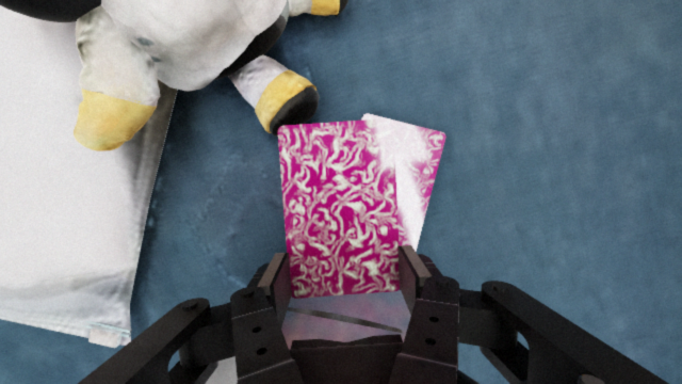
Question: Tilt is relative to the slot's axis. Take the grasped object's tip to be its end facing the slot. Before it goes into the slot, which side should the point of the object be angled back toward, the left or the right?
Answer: It should be angled back toward the left.

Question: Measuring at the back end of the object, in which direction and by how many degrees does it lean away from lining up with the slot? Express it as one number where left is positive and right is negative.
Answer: +15°

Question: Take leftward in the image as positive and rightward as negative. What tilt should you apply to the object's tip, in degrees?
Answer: 15°
